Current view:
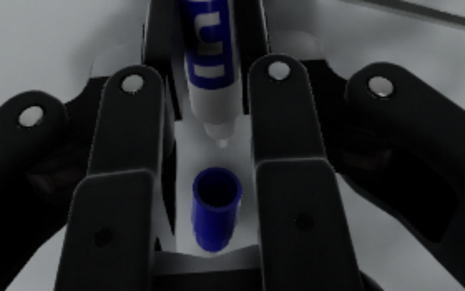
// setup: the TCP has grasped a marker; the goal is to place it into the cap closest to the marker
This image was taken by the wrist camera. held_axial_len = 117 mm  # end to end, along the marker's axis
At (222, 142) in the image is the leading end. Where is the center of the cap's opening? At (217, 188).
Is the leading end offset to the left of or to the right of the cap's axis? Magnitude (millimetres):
0.1 mm left

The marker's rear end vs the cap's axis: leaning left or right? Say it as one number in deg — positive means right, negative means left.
-9

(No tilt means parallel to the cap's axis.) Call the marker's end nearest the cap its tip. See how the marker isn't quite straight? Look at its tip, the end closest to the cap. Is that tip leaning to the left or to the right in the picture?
Right

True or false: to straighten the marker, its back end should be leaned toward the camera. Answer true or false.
false

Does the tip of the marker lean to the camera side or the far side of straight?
It leans to the far side, by 3°.

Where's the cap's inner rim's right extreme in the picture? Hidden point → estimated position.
(237, 191)

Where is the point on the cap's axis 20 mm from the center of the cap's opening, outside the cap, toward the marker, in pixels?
(221, 149)

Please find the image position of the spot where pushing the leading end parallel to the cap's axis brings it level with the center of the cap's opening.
(217, 189)

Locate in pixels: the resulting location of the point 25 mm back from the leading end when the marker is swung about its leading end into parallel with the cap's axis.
(228, 86)
